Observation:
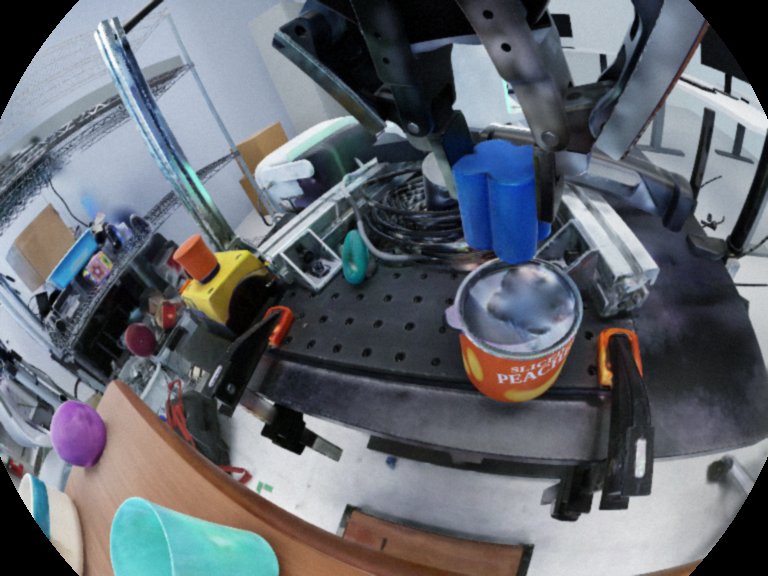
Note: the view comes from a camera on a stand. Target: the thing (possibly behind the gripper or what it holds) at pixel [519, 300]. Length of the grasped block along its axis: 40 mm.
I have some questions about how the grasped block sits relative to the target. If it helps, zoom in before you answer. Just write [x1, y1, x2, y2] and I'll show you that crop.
[380, 90, 750, 460]
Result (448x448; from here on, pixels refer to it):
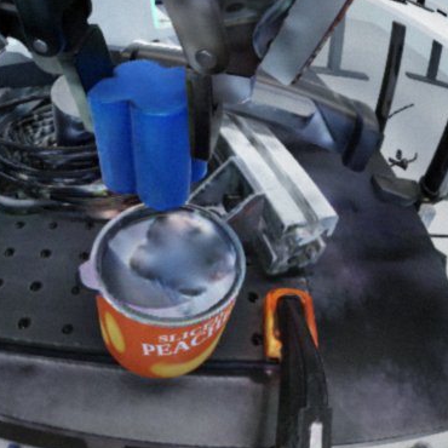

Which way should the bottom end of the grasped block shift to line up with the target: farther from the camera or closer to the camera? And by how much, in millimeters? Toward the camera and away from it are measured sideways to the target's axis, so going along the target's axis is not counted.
closer, 23.0 mm

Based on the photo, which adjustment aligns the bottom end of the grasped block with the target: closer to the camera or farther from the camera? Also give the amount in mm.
closer, 23.0 mm

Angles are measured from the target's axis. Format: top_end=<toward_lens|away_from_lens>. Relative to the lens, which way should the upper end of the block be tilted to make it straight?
top_end=away_from_lens

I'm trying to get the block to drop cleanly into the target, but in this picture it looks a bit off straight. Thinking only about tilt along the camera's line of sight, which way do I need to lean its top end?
Away from the camera

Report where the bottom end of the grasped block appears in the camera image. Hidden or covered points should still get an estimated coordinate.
[155, 172]

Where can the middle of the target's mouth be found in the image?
[168, 254]

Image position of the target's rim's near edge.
[163, 317]

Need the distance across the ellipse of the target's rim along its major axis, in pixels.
138 px

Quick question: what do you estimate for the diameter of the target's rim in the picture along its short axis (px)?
112 px

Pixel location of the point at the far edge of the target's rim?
[170, 204]

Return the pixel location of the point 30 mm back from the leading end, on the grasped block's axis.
[151, 107]

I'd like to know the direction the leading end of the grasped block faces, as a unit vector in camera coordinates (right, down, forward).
[0.31, 0.64, 0.70]

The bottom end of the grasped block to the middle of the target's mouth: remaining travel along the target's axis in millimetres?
22.6 mm

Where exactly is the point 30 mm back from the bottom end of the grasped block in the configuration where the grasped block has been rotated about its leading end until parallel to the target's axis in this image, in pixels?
[152, 106]

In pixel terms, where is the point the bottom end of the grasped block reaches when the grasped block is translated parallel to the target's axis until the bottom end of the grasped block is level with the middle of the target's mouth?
[155, 213]
